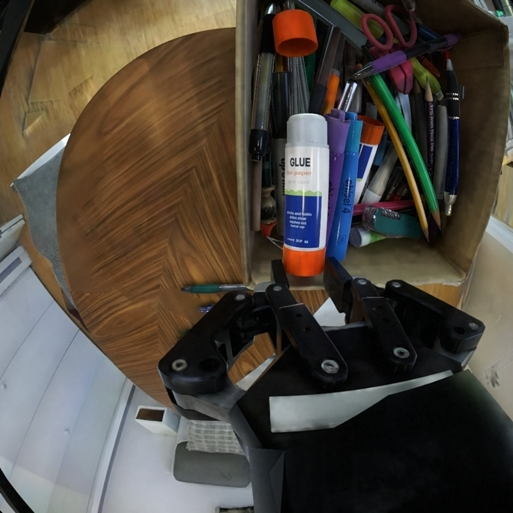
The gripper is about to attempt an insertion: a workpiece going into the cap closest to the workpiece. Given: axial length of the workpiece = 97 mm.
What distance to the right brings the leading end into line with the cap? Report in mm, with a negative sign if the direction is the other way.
0

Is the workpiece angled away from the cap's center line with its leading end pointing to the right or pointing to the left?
right

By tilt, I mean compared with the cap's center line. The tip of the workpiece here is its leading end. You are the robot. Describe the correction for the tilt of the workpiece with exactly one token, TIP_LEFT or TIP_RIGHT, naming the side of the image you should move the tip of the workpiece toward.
TIP_LEFT
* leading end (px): [306, 117]
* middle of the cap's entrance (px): [296, 47]
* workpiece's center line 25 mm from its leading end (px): [307, 157]
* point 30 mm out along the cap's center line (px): [302, 86]
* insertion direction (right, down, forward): [-0.08, -0.96, -0.26]
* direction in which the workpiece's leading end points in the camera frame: [-0.02, -0.96, -0.28]
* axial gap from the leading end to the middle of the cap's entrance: 52 mm
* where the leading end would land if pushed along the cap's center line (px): [297, 47]
